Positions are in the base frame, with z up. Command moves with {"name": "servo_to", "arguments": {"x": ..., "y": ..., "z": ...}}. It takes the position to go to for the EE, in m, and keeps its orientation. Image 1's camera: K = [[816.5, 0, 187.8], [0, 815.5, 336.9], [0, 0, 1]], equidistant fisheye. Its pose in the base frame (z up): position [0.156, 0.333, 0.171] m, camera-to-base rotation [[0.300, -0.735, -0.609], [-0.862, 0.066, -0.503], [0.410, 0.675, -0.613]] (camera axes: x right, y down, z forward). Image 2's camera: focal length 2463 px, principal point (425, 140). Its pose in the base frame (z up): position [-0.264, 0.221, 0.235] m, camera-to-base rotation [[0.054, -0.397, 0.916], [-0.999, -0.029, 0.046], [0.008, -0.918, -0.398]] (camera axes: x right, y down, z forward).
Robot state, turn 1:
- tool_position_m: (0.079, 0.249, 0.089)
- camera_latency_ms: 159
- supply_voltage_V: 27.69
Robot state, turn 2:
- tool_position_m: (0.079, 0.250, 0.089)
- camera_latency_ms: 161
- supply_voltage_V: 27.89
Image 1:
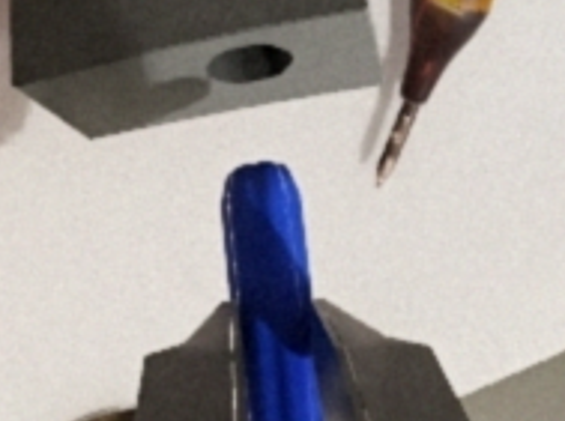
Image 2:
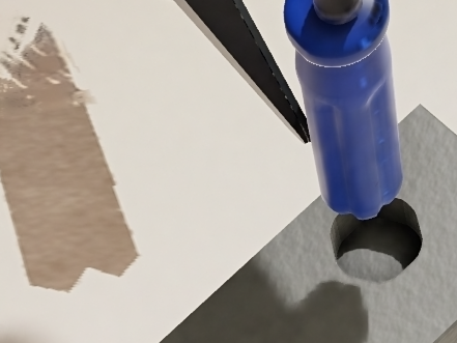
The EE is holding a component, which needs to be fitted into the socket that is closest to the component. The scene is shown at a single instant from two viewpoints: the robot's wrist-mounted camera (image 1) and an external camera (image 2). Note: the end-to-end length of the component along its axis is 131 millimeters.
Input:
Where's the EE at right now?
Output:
(0.079, 0.250, 0.089)
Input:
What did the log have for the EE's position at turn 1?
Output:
(0.079, 0.249, 0.089)
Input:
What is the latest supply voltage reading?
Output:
27.89 V
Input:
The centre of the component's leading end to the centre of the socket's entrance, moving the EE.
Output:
{"name": "servo_to", "arguments": {"x": 0.092, "y": 0.249, "z": 0.074}}
